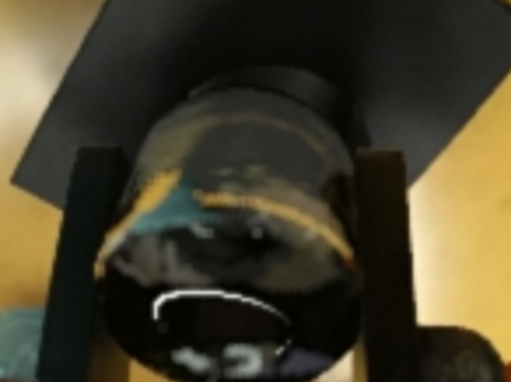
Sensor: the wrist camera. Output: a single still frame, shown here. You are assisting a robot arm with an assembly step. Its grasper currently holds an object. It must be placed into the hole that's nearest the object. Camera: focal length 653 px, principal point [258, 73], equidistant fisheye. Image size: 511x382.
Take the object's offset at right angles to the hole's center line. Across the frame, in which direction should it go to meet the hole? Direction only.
right
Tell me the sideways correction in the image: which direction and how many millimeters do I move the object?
Right, 4 mm
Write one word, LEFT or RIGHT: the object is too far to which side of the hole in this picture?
LEFT
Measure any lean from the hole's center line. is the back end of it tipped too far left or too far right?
left
